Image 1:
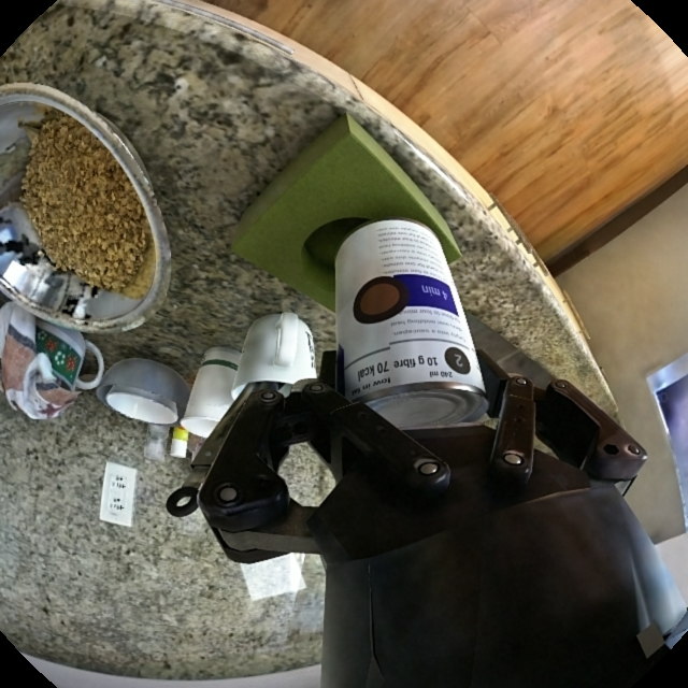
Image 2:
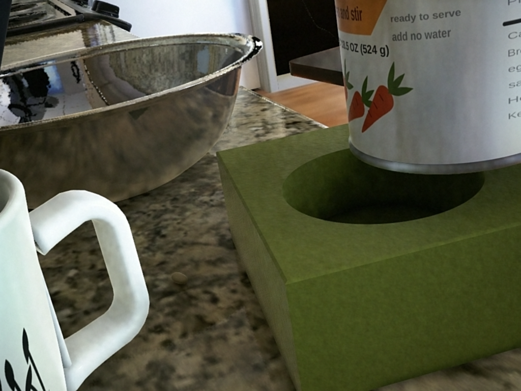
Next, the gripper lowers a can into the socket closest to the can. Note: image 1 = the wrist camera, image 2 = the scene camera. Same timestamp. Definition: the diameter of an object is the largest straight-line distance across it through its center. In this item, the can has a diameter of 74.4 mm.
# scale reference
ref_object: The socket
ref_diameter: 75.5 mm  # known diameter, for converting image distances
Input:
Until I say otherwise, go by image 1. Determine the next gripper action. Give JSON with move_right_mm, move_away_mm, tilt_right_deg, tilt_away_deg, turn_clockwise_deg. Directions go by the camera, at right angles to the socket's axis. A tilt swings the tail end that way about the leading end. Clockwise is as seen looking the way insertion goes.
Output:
{"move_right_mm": -26.0, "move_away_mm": 6.6, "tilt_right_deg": 1, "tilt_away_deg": 0, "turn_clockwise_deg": 0}

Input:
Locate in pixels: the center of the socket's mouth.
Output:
(351, 260)

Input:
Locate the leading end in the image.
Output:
(389, 261)

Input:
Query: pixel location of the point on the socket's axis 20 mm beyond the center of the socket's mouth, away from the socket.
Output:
(353, 279)

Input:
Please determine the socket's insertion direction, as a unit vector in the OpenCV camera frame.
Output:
[-0.04, -0.84, 0.55]

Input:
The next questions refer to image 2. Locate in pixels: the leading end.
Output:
(451, 135)

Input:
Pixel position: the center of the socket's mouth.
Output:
(380, 178)

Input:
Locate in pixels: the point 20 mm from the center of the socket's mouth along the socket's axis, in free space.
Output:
(376, 128)

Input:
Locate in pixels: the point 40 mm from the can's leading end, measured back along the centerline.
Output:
(446, 23)

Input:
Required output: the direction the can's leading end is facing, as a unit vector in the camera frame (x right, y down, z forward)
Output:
[0.16, 0.91, 0.39]

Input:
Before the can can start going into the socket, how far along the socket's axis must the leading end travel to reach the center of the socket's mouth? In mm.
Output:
14 mm

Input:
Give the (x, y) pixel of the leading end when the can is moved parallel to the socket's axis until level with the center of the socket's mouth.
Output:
(452, 171)

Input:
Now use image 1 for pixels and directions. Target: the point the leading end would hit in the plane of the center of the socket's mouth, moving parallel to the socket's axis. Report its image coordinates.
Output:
(386, 248)
